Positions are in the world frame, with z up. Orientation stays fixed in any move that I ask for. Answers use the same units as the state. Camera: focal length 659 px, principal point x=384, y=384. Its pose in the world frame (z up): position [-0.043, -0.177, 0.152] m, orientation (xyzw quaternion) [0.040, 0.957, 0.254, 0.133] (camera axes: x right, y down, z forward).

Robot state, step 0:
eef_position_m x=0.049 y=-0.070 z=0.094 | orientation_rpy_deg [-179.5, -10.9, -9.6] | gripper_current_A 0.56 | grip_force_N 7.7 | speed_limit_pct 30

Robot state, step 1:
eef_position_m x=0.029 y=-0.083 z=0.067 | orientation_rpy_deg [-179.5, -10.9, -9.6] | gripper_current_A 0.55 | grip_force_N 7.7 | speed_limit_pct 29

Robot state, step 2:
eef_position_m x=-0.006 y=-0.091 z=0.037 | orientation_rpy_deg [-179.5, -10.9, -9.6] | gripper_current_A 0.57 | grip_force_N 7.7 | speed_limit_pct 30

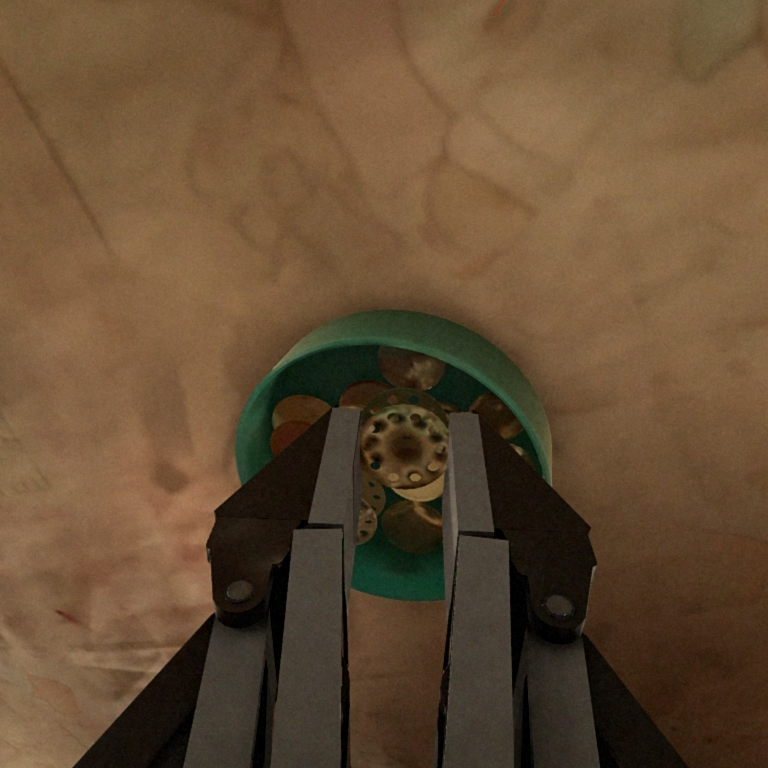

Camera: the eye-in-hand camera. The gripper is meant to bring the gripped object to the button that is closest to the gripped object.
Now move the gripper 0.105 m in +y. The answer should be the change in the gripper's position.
x=0.000 y=0.105 z=0.000
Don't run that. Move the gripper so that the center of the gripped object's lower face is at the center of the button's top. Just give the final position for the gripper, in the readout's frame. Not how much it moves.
x=-0.003 y=-0.095 z=0.014
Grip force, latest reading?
7.7 N
